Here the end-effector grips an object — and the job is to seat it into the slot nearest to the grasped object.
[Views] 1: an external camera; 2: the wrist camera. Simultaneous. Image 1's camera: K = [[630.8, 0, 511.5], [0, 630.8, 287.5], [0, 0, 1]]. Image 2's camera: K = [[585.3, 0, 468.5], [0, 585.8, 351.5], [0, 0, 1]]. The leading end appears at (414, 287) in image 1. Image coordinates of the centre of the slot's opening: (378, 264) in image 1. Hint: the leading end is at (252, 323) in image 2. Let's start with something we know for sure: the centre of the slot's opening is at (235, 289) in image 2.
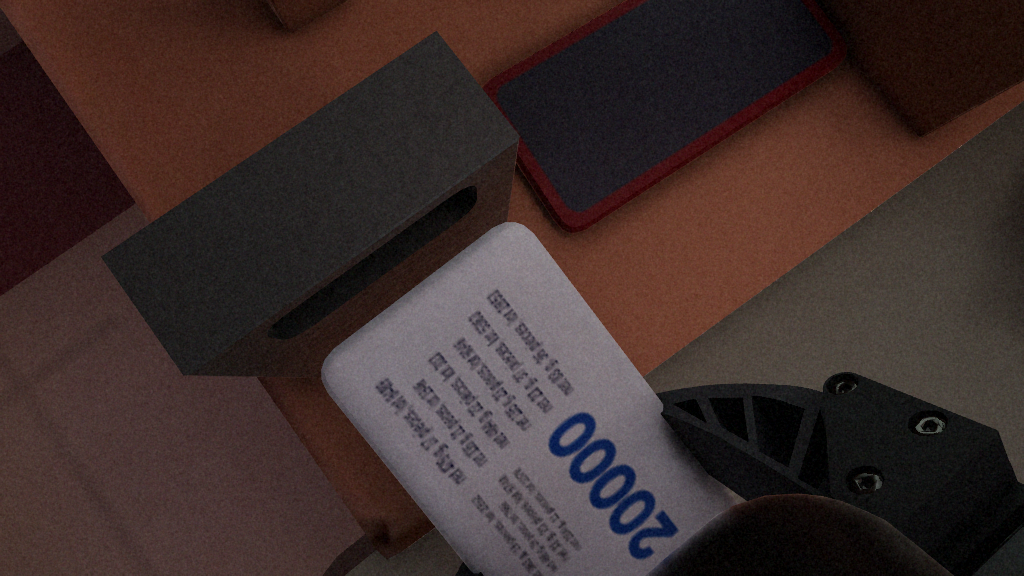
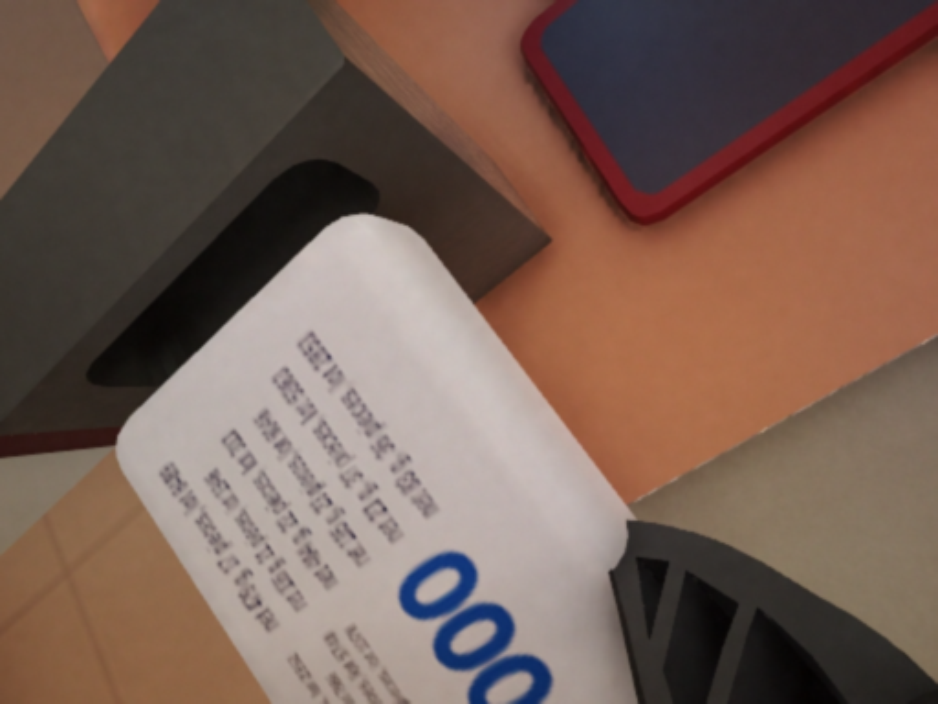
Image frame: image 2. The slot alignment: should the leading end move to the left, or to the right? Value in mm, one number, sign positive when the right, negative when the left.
0.3

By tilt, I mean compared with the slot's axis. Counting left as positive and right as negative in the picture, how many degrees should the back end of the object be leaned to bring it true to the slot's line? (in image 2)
6°

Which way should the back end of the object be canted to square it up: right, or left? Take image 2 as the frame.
It should be canted left.
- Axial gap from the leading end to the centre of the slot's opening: 12.7 mm
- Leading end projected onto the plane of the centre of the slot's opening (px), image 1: (387, 250)
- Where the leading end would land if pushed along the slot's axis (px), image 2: (223, 270)

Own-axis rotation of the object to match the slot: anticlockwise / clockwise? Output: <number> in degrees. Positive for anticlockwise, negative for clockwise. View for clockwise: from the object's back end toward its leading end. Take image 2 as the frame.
0

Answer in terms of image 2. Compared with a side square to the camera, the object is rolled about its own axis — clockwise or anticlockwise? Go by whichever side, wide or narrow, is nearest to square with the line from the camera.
Anticlockwise
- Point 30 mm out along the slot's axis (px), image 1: (442, 349)
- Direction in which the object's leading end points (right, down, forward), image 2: [-0.60, -0.79, 0.12]
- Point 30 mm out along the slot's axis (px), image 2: (303, 414)
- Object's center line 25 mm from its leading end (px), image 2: (329, 434)

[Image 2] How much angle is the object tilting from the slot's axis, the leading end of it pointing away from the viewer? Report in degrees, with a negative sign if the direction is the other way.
-7

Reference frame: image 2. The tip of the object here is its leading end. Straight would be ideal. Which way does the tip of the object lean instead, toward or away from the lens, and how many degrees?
Toward the lens, 7°

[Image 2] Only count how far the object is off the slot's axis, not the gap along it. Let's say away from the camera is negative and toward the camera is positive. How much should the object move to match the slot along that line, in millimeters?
-7.9 mm

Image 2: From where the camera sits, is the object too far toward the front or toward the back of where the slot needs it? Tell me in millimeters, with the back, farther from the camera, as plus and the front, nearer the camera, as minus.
-7.9 mm

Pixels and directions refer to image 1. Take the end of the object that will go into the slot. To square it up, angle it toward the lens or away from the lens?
Away from the lens

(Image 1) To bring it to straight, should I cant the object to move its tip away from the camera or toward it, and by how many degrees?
Tip away from the camera, 9°
